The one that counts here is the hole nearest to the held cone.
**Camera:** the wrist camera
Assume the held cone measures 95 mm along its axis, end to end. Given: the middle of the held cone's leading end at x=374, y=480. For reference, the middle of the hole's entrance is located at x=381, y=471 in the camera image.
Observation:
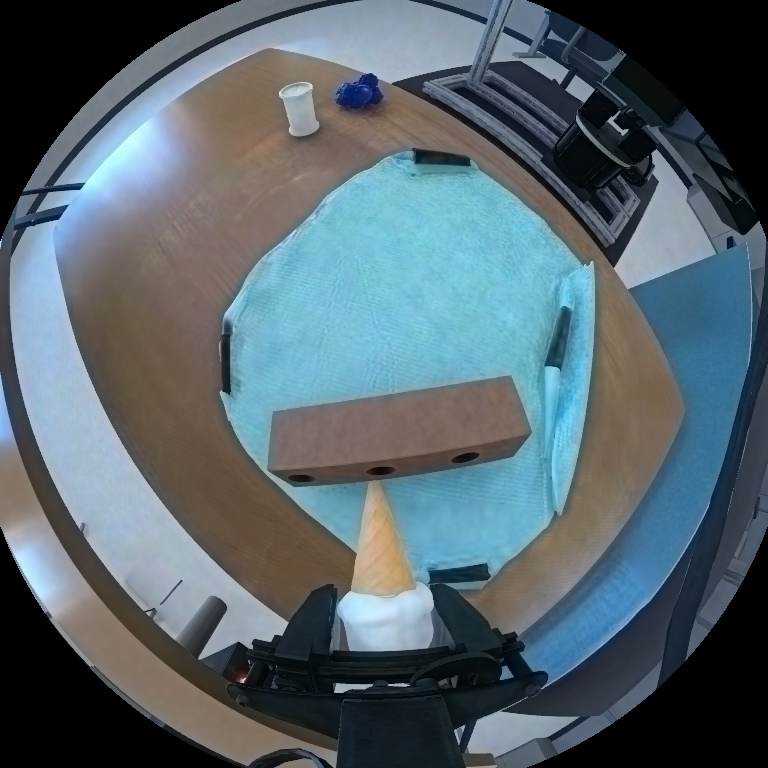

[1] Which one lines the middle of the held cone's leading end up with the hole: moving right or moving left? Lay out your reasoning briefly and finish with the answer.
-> Leading end at x=374, y=480, hole at x=381, y=471
Gap along the axis ≈ 4.0 mm
Pushed straight in, it lands at x=373, y=472
Its miss has a component of 7.9 px left
Scale that way ≈ 2.07 px/mm
Offset = 7.9 / 2.07 = 3.8 mm
So: Right
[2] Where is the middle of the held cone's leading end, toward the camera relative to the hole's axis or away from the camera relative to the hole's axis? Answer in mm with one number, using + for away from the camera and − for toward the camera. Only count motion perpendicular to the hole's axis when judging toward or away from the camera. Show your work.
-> Leading end at x=374, y=480, hole at x=381, y=471
Gap along the axis ≈ 4.0 mm
Pushed straight in, it lands at x=373, y=472
Its miss has a component of 1.0 px away from the camera
Scale that way ≈ 0.59 px/mm
Offset = 1.0 / 0.59 = 1.7 mm
So: +1.7
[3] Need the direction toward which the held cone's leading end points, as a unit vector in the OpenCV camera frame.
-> [-0.09, -0.84, 0.54]
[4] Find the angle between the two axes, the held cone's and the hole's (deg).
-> 2 degrees
